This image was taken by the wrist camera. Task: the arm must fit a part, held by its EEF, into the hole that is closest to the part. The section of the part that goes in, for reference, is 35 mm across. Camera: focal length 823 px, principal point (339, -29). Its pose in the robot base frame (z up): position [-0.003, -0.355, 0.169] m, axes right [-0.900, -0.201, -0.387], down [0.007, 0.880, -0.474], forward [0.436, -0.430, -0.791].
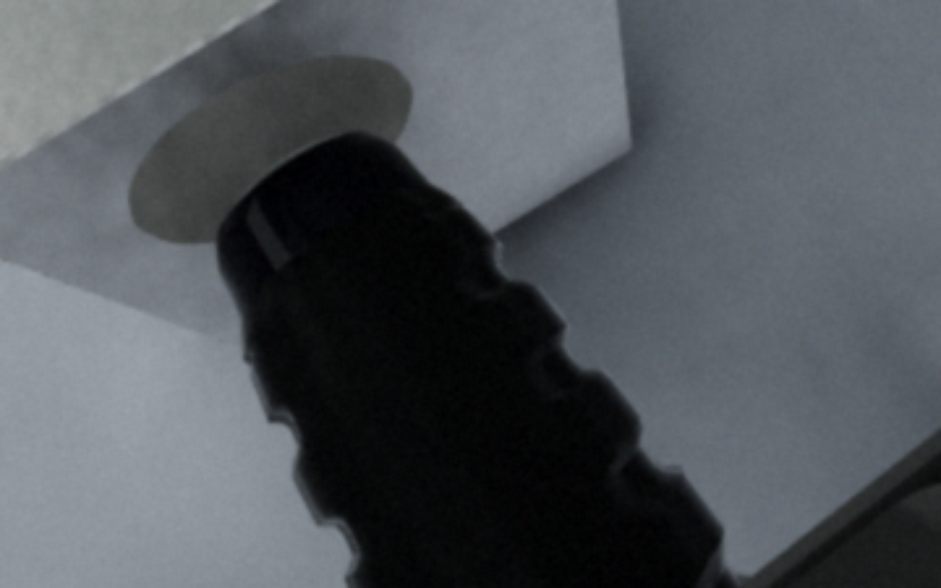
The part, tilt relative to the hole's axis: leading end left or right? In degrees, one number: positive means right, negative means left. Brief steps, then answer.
Leading end at (289, 175)
30 mm back along its center line: (425, 386)
If it were straight, that would be at (391, 403)
The difference has a component of 39.1 px right
At about 9.04 px/mm, that's 39.1 / 9.04 = 4.3 mm
Its rear end leans asin(4.3 / 30) = 8° that way, so its leading end points left
Answer: -8
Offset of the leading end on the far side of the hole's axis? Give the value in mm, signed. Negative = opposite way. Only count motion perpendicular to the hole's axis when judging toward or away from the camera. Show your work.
Leading end at (289, 175), hole at (278, 157)
Gap along the axis ≈ 1.3 mm
Pushed straight in, it lands at (285, 167)
Its miss has a component of 12.6 px away from the camera
Scale that way ≈ 3.61 px/mm
Offset = 12.6 / 3.61 = 3.5 mm
Answer: +3.5
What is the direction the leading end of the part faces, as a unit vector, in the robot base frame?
[0.70, -0.70, 0.16]
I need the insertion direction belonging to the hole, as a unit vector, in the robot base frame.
[0.63, -0.78, 0.00]
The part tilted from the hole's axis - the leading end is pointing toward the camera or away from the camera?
Toward
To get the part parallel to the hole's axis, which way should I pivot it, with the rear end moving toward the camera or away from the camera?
Toward
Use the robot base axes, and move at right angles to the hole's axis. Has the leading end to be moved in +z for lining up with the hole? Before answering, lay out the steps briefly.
Move right ≈ -0.3 mm, along [-0.75, -0.60, -0.28]
Move away from the camera ≈ -3.5 mm, along [0.22, 0.18, -0.96]
z: -0.3 × -0.28 + -3.5 × -0.96 = 3.4 mm
Answer: Yes
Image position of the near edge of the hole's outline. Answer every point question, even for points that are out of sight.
(243, 80)
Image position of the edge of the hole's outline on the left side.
(136, 225)
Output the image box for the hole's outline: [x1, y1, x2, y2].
[128, 56, 411, 244]
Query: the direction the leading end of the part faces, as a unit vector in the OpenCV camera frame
[-0.55, -0.68, 0.48]
